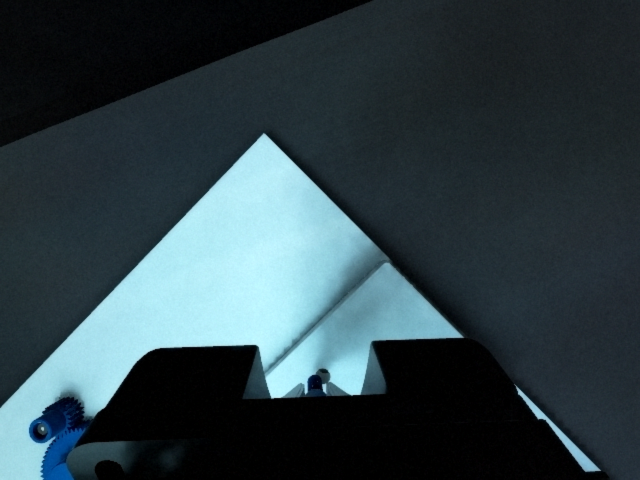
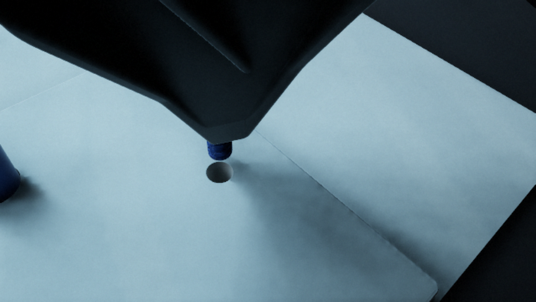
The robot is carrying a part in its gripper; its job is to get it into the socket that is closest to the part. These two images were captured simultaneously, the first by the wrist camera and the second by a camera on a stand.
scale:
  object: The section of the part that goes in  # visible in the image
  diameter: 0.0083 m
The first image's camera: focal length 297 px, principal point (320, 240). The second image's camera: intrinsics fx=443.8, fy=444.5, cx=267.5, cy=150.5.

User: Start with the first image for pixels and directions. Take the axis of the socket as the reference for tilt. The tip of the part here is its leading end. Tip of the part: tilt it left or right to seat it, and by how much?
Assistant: Right by 8°
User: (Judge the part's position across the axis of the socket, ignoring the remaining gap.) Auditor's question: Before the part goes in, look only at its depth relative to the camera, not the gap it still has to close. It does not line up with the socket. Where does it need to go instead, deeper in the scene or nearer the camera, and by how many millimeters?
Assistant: Nearer the camera, 0.9 mm
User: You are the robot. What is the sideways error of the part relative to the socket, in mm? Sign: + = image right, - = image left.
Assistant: -4.0 mm
